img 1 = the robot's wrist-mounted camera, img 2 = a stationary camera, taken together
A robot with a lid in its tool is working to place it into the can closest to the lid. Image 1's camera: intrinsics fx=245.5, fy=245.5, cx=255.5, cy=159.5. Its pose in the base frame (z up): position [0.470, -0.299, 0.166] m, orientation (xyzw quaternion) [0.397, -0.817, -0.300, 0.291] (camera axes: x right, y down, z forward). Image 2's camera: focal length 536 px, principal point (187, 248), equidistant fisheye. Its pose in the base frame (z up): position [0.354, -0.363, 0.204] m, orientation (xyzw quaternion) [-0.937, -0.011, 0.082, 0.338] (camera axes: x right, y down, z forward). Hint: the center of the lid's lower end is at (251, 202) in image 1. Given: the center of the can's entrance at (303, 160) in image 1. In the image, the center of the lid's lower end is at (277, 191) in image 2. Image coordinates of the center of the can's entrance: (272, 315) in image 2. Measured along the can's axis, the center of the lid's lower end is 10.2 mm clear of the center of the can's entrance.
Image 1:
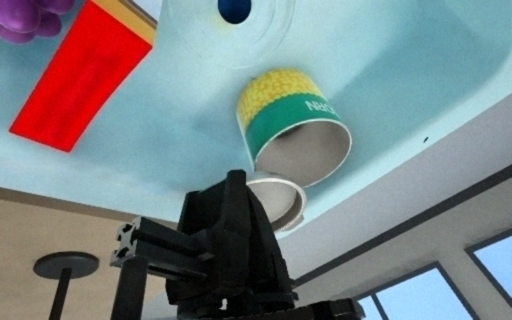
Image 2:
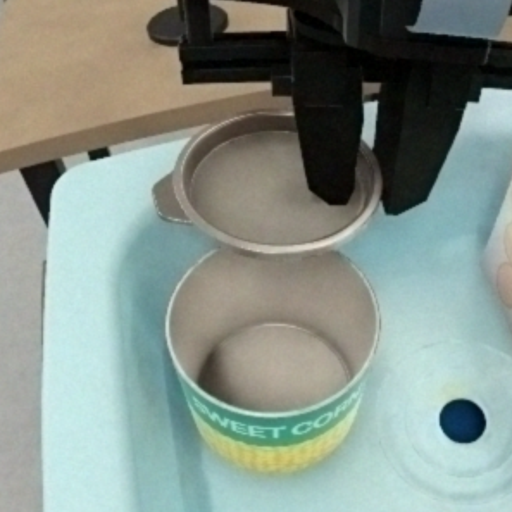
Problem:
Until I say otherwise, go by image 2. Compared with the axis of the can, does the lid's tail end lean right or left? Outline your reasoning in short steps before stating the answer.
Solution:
Leading end at (277, 191)
10 mm back along its center line: (278, 167)
If it were straight, that would be at (276, 166)
The difference has a component of 1.6 px right
At about 3.42 px/mm, that's 1.6 / 3.42 = 0.5 mm
Its tail end leans asin(0.5 / 10) = 3° that way, so its leading end points left
Answer: right
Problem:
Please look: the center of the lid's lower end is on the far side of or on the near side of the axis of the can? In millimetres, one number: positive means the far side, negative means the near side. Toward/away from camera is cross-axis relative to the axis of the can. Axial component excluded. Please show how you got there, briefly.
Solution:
Image 2: leading end at (277, 191), can at (272, 315)
Image 1: leading end at (251, 202), can at (303, 160)
Let g be the gap along the axis, d the offset away from image 2's camera, and s the offset to the right in image 2
s ≈ 2.7 mm
In image 2 it looks 37.4 mm out along the axis: 0.54 g + 0.84 d - 0.01 s = 37.4
In image 1 it looks 9.4 mm out along the axis: 0.8 g + 0.07 d - 0.59 s = 9.4
Solving: g = 10.4 mm, d = 37.9 mm
Answer: 37.9
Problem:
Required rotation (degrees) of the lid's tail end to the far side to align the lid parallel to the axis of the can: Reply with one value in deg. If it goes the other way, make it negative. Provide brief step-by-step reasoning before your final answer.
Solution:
If it were straight, the lid would be seen about 46° from end-on
It's seen about 45° from end-on
Its tail end leans 46 - 45 = 1° to the near side, so its leading end points to the far side
Answer: 1
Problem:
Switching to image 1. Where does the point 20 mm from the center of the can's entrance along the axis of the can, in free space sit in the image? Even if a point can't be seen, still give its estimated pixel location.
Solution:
(316, 187)
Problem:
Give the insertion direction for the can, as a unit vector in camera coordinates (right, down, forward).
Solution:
[-0.24, -0.72, 0.65]
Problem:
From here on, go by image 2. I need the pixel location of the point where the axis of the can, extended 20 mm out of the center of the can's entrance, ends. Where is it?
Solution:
(270, 271)
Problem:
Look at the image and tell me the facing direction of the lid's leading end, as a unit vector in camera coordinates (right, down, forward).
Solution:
[0.10, 0.62, 0.77]
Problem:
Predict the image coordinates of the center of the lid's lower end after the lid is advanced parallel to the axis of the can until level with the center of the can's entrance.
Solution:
(278, 214)
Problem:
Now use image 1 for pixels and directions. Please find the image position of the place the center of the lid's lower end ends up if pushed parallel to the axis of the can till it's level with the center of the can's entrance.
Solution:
(248, 188)
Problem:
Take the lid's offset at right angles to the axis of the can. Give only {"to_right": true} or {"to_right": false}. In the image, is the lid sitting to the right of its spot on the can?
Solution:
{"to_right": false}
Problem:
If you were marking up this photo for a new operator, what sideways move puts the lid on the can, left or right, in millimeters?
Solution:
Right, 37.1 mm
